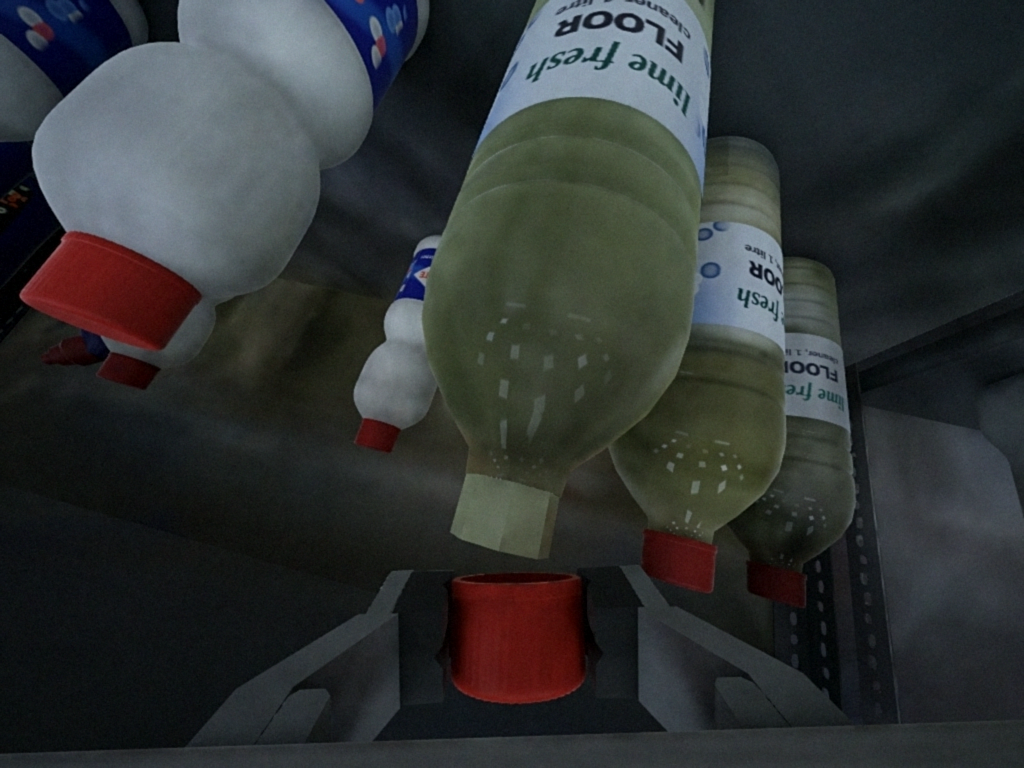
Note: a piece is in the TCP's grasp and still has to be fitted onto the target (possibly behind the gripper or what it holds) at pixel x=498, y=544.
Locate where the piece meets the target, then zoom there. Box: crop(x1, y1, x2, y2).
crop(410, 480, 650, 720)
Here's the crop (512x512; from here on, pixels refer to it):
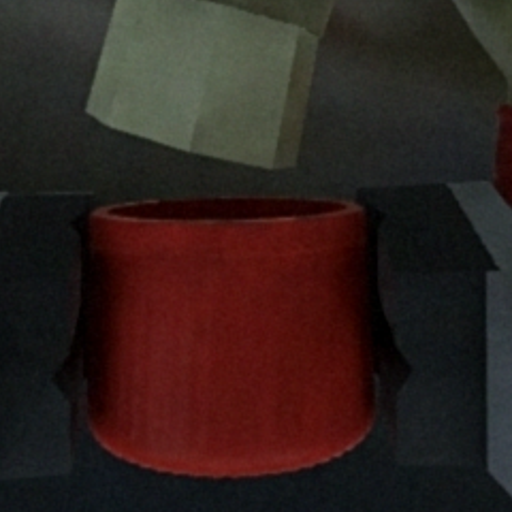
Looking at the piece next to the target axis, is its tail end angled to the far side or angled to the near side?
Near side
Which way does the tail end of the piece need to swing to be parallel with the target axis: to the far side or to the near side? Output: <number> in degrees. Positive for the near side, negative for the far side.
-4
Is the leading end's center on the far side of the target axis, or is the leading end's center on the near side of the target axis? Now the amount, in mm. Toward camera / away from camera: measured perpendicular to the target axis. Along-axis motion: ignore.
Can't tell exactly from this view: somewhere between 5.0 mm to the near side and 6.0 mm to the far side. A closer look or another angle would help.
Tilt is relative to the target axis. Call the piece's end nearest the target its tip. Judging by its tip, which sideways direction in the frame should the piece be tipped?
Right
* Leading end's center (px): (226, 207)
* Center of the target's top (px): (188, 138)
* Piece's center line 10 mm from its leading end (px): (229, 315)
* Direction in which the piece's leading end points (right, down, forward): [-0.02, -0.91, 0.42]
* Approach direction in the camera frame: [0.24, -0.91, 0.34]
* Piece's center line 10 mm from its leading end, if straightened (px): (205, 310)
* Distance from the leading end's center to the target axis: 6.4 mm
